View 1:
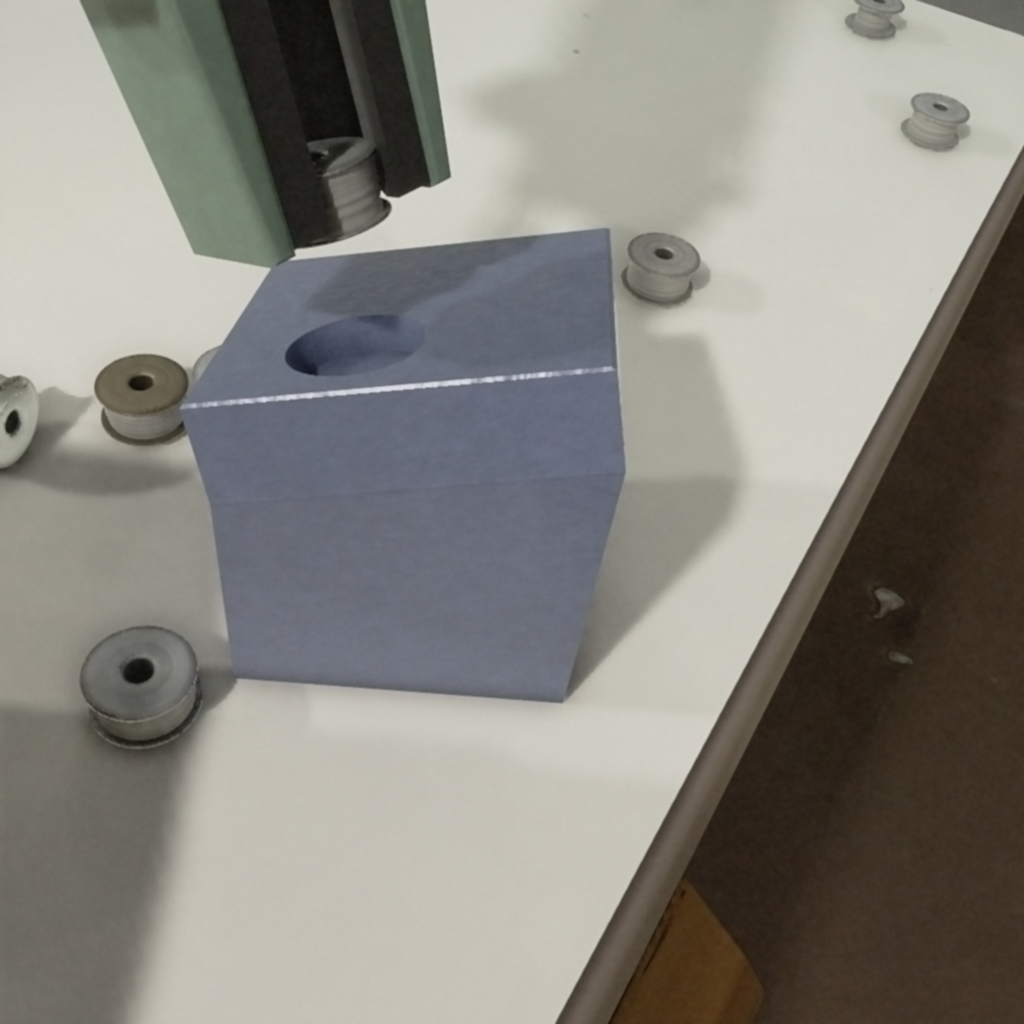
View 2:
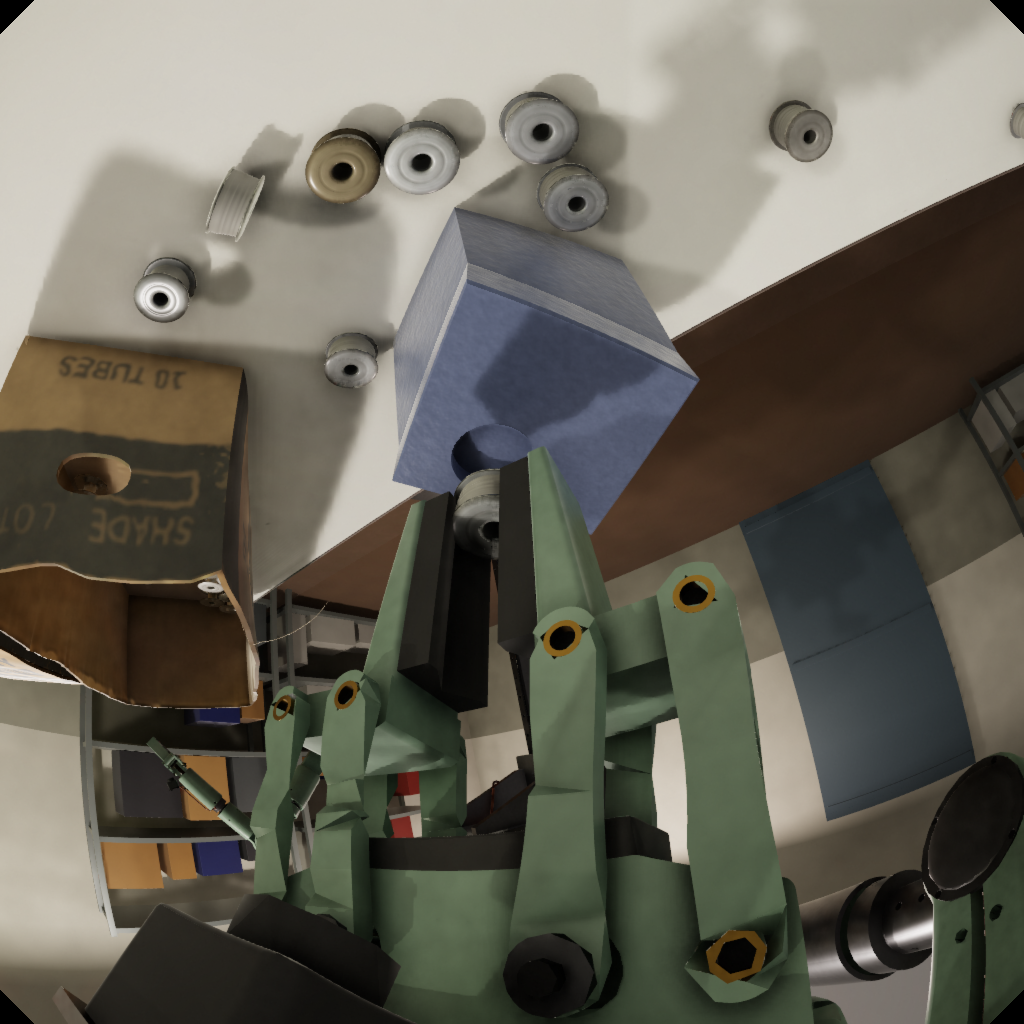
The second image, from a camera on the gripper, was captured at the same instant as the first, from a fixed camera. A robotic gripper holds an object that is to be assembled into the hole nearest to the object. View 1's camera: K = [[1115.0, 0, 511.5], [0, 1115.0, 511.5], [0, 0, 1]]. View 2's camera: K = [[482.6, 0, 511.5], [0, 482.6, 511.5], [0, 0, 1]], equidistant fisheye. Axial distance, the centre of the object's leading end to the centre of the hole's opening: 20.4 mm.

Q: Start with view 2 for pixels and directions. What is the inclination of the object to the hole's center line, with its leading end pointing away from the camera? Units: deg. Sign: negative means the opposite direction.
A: 1

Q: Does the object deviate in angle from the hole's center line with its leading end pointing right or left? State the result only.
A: Right

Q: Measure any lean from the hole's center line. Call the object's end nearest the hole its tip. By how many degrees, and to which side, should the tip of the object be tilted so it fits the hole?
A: 4° to the left

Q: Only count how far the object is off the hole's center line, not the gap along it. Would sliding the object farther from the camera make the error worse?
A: No

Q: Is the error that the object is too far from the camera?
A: No

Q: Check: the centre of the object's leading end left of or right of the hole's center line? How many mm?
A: Left, 0.1 mm
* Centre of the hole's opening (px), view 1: (356, 343)
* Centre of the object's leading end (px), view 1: (328, 227)
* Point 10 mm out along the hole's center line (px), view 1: (344, 289)
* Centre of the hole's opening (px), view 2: (492, 459)
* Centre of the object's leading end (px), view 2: (495, 500)
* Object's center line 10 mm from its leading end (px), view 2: (494, 526)
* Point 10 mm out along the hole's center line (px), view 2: (494, 480)
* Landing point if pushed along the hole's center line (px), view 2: (492, 455)
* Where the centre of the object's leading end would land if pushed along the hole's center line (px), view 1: (353, 340)

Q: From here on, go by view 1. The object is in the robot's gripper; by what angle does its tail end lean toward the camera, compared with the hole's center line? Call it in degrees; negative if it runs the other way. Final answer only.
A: 0
